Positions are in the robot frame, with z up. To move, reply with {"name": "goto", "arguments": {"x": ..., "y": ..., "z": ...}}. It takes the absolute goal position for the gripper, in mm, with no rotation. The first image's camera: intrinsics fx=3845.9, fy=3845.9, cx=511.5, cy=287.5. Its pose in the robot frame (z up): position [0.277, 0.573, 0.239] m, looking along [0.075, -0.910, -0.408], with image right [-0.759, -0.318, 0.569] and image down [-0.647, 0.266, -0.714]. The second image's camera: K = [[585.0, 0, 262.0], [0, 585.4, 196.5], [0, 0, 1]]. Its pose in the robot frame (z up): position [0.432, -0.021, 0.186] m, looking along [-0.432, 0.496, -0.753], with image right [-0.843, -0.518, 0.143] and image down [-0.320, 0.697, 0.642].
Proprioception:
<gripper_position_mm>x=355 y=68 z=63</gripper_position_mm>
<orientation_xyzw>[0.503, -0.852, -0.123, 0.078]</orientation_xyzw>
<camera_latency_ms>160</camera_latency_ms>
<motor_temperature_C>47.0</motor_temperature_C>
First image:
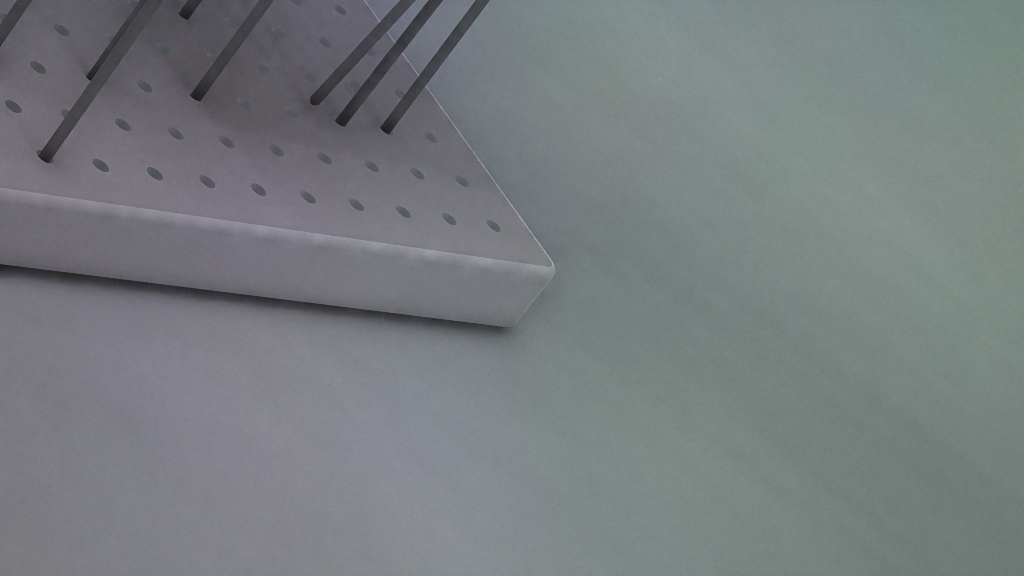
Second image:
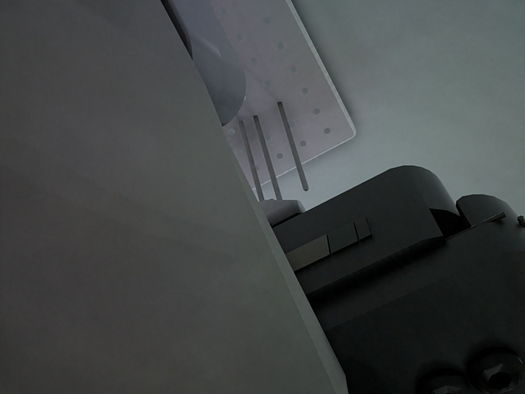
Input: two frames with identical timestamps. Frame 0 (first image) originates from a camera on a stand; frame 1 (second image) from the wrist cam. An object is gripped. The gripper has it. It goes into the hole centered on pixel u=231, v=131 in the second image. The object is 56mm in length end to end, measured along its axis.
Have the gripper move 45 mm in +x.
{"name": "goto", "arguments": {"x": 400, "y": 68, "z": 63}}

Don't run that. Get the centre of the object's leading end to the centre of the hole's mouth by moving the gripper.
{"name": "goto", "arguments": {"x": 356, "y": 74, "z": 62}}
